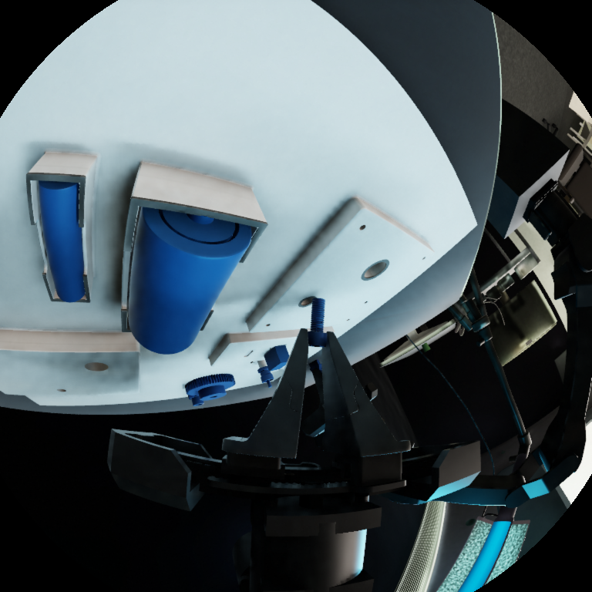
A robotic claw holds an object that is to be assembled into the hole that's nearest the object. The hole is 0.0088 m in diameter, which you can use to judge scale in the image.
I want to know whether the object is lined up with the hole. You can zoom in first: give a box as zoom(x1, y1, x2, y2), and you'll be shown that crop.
zoom(260, 250, 360, 350)
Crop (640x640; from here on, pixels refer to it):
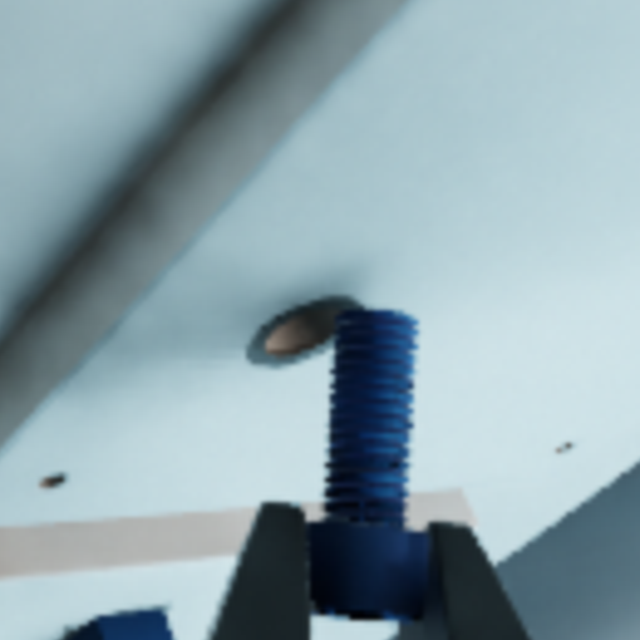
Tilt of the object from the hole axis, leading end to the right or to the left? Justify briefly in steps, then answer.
Leading end at (377, 319)
20 mm back along its center line: (361, 527)
If it were straight, that would be at (464, 502)
The difference has a component of 105.0 px to the left
At about 10.93 px/mm, that's 105.0 / 10.93 = 9.6 mm
Its back end leans asin(9.6 / 20) = 29° that way, so its leading end points to the right
So: right
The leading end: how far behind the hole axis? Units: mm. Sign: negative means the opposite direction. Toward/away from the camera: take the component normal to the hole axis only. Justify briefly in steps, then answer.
Leading end at (377, 319), hole at (305, 332)
Gap along the axis ≈ 4.0 mm
Pushed straight in, it lands at (360, 285)
Its miss has a component of 19.8 px toward the viewer
Scale that way ≈ 4.22 px/mm
Offset = 19.8 / 4.22 = 4.7 mm
So: -4.7
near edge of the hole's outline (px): (296, 316)
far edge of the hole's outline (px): (314, 348)
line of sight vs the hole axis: 66°
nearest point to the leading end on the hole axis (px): (321, 366)
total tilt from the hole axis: 30°
